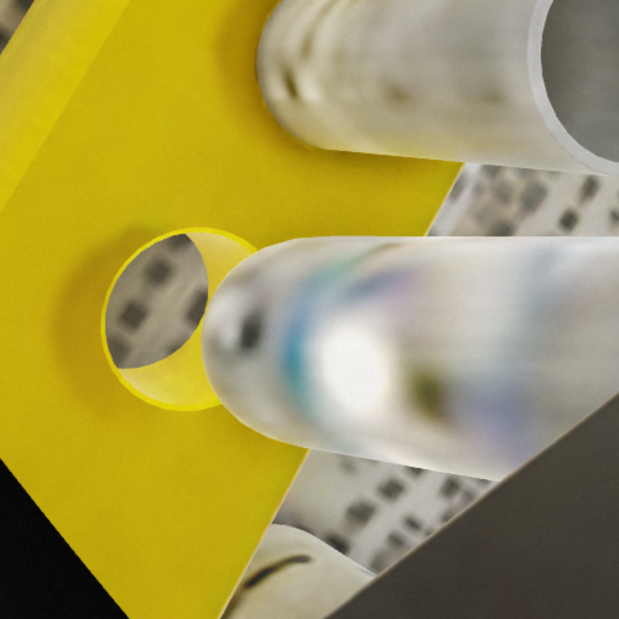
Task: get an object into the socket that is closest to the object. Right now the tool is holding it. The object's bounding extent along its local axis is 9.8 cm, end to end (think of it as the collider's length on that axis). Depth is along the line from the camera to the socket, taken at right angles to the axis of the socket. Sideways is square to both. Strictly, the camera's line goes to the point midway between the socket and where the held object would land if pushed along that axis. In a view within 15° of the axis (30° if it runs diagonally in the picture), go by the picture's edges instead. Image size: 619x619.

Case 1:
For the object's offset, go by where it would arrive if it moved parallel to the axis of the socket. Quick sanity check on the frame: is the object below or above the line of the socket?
Above
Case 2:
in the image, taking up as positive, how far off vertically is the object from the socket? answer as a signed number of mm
+1.0 mm
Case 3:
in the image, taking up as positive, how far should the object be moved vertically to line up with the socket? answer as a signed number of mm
-1.0 mm
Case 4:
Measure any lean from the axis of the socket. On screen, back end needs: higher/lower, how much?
Lower, 10°
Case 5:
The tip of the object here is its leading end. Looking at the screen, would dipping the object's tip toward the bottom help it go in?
No
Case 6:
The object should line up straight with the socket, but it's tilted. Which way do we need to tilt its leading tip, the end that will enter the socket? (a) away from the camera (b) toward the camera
a
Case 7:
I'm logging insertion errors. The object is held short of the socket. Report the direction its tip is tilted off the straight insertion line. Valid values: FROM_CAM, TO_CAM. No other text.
TO_CAM
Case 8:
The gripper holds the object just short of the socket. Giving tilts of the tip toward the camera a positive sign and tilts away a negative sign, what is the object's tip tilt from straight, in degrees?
+7°
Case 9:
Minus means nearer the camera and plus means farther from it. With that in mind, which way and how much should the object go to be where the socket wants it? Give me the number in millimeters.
+3.8 mm
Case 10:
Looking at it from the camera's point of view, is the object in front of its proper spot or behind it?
front
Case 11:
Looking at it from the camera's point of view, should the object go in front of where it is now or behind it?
behind
